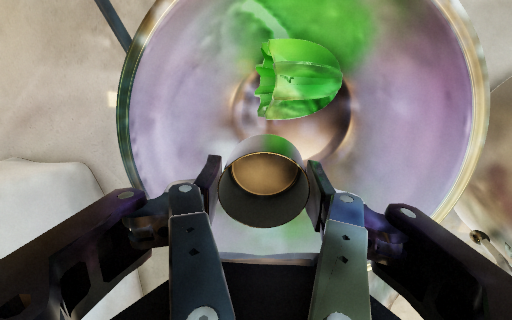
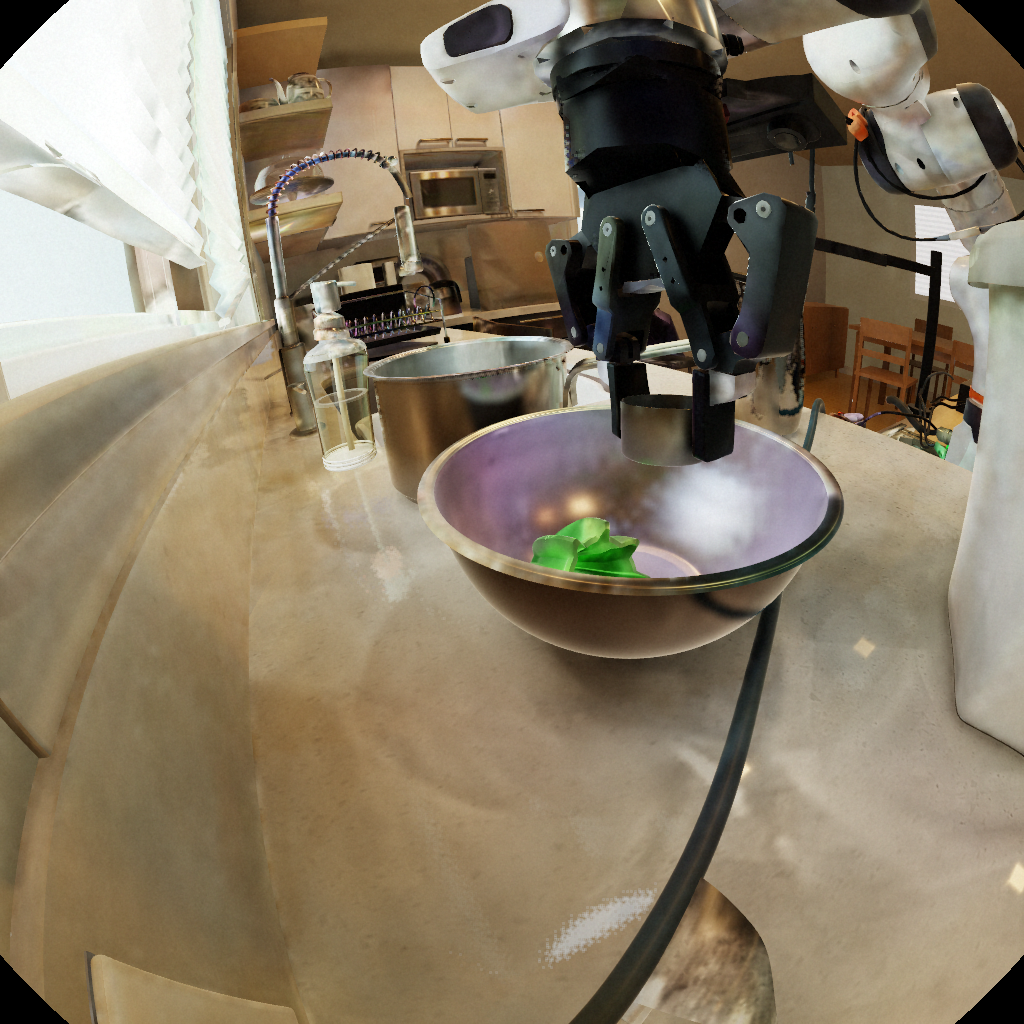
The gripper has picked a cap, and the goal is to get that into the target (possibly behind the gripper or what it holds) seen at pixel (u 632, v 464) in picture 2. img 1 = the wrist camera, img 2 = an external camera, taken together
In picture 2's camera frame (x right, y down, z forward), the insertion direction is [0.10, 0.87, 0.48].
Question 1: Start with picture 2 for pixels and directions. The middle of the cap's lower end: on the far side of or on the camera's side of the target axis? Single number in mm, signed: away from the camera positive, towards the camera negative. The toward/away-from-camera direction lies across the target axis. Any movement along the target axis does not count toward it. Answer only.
-0.6

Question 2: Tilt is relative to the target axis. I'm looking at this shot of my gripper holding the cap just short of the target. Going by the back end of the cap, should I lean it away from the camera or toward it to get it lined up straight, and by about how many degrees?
Toward the camera, 7°

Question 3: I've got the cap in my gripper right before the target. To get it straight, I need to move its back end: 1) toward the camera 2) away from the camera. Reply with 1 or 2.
1

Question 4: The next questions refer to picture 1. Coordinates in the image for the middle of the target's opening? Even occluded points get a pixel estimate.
(287, 148)

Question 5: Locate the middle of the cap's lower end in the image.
(264, 167)

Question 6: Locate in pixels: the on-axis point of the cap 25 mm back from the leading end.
(265, 191)

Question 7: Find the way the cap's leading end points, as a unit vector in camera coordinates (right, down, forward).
[0.02, -0.43, 0.90]

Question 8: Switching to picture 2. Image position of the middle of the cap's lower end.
(665, 454)

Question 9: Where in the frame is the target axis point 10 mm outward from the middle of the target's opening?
(632, 444)

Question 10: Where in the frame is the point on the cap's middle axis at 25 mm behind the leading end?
(666, 401)

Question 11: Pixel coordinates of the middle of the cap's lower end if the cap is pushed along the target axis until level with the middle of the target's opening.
(664, 465)

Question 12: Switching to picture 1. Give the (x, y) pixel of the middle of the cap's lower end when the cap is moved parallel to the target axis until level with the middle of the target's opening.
(265, 163)

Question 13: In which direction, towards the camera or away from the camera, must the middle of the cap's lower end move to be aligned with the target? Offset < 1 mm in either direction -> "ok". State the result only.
Towards

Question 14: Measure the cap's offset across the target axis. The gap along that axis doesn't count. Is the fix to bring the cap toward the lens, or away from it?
Toward the lens, 10.3 mm.

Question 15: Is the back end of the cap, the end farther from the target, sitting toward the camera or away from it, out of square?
Away from it

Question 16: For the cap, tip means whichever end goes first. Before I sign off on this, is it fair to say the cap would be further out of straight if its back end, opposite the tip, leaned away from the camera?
Yes
